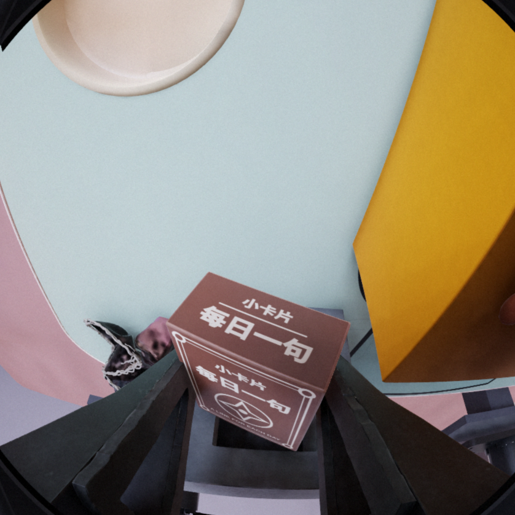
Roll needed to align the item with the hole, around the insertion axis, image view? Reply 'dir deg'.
ccw 23
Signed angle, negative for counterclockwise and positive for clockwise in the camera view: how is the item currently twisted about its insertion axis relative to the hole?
23°
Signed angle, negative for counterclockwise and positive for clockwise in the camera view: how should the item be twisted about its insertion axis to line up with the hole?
-23°
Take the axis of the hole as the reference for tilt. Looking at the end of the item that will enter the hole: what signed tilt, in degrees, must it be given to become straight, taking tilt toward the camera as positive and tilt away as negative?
2°
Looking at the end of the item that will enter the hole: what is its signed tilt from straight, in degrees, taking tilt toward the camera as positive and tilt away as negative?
-2°
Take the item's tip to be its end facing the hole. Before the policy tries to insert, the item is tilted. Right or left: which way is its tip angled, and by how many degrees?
Right, 4 degrees
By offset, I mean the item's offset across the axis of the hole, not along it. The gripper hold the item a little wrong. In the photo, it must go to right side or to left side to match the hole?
Right side
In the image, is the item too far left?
Yes
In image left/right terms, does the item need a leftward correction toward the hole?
No
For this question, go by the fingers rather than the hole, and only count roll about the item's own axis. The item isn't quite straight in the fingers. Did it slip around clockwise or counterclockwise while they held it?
It slipped around clockwise, 24 degrees.
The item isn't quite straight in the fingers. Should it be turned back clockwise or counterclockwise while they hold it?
It should be turned back counterclockwise, 24 degrees.
